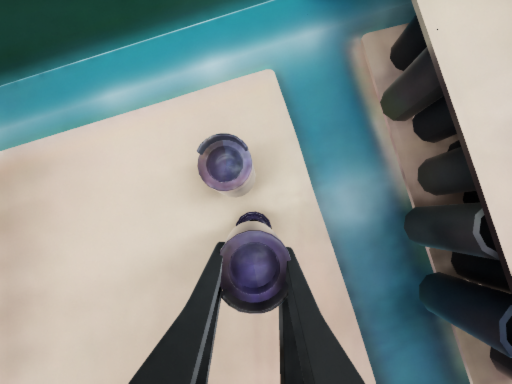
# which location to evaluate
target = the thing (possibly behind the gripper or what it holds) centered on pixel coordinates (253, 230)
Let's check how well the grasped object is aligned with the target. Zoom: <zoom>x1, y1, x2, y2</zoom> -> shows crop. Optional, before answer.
<zoom>190, 180, 290, 280</zoom>
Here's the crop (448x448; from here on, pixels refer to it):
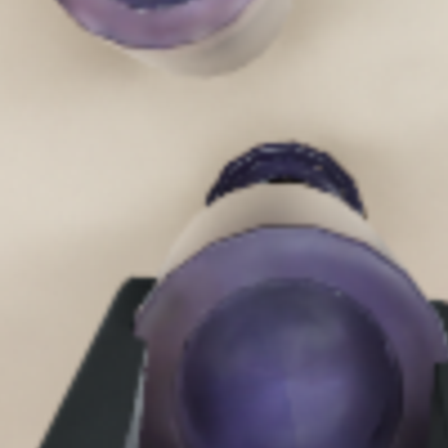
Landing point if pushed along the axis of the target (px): (285, 283)
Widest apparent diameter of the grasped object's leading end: 238 px
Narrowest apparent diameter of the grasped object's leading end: 232 px
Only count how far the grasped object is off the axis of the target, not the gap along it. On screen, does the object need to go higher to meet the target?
Yes
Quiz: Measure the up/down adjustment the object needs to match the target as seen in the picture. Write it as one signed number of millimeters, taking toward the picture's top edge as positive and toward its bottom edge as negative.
+8.4 mm
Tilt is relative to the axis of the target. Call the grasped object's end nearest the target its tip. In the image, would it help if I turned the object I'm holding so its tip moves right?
Yes
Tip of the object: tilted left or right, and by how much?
Left by 5°
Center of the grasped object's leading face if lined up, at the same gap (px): (274, 234)
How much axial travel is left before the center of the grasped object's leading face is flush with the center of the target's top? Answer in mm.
Unclear from nearly end-on: probably 14 to 31 mm. A side view would settle it.
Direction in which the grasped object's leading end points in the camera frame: [-0.04, 0.03, 1.00]
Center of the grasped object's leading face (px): (277, 300)
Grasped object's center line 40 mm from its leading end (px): (286, 386)
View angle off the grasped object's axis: 11°
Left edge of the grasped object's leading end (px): (159, 301)
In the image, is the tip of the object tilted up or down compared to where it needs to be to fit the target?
up
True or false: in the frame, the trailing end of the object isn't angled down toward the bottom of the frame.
False
